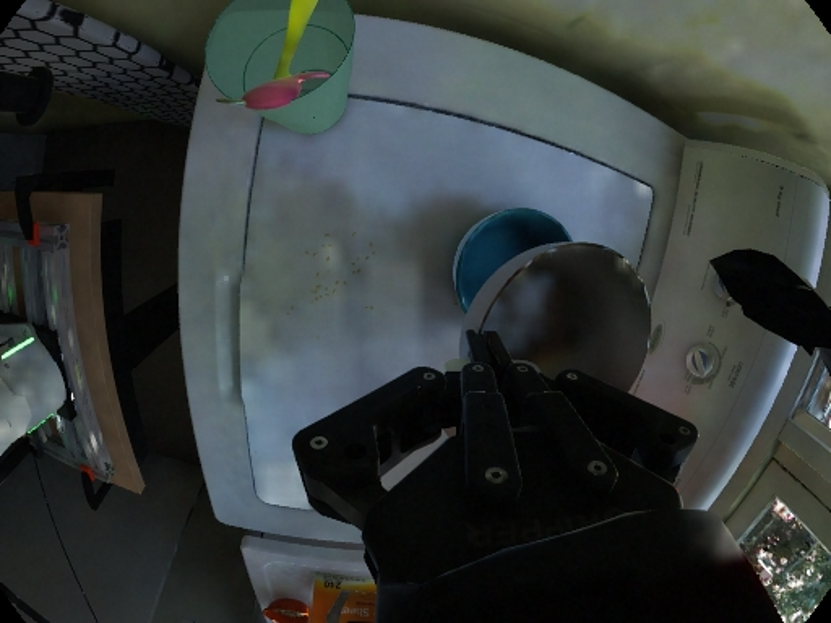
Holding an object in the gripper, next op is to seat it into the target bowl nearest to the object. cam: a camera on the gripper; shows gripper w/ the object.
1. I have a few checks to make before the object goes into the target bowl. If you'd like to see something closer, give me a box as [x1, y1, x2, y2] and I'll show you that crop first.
[320, 140, 630, 450]
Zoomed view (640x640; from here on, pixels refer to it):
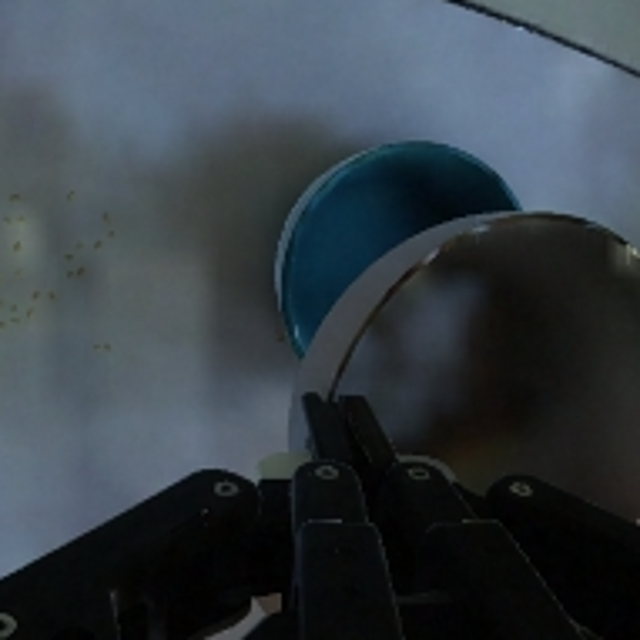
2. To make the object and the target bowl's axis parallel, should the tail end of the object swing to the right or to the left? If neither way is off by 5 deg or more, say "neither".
neither
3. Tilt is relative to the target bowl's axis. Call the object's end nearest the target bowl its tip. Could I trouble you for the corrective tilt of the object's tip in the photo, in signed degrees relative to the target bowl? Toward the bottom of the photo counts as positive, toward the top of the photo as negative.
-3.9°
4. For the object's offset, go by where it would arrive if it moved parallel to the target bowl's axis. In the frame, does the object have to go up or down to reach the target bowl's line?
It has to go up in the frame.
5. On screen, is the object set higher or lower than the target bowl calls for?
lower
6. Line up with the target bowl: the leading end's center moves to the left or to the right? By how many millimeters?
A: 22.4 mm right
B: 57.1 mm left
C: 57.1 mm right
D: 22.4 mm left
A
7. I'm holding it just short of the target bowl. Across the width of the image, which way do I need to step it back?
To the right.
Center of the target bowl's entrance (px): [417, 283]
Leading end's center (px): [430, 372]
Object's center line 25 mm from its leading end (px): [465, 396]
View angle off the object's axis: 30.9 deg
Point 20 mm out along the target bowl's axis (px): [438, 295]
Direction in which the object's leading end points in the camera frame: [-0.12, -0.27, 0.96]
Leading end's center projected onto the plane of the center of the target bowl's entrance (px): [365, 317]
